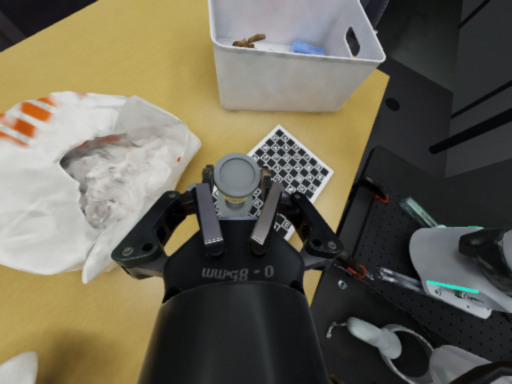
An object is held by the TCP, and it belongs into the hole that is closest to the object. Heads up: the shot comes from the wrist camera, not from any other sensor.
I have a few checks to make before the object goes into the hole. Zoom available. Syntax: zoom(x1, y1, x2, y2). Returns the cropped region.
zoom(200, 150, 300, 250)
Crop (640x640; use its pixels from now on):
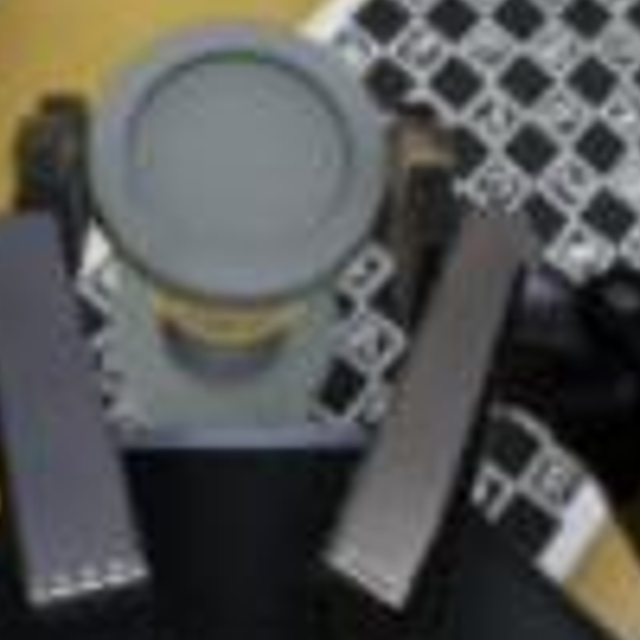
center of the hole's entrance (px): [224, 322]
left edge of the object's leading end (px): [144, 255]
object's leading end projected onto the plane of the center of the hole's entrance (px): [213, 363]
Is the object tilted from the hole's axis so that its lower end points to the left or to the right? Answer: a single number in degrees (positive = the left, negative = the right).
-1.2
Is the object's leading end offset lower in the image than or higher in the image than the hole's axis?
lower
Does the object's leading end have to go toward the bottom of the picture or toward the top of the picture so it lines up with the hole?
up
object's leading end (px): [230, 259]
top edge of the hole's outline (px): [227, 261]
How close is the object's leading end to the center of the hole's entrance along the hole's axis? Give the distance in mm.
Can't tell exactly when looking along the axis: roughly 81 to 115 mm. A look from the side would settle it.
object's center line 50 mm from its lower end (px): [239, 166]
